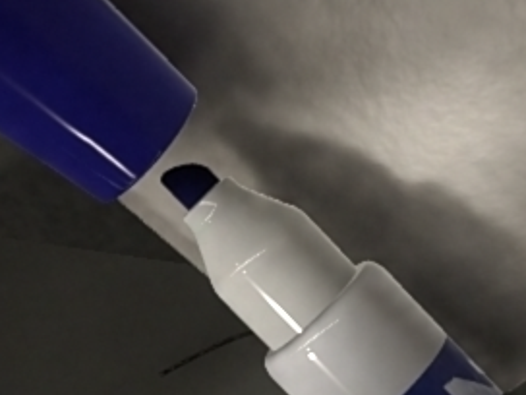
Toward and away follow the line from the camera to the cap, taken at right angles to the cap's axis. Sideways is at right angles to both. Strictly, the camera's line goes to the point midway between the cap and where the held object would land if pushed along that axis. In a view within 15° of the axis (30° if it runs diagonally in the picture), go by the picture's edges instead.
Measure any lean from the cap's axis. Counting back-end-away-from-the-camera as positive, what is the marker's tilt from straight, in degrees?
-17 degrees
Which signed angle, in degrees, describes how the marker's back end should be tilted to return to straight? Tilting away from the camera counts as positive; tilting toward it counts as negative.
+17°
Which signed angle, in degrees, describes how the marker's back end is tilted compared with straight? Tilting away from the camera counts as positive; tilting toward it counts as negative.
-17°
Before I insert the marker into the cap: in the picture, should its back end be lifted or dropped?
Lifted
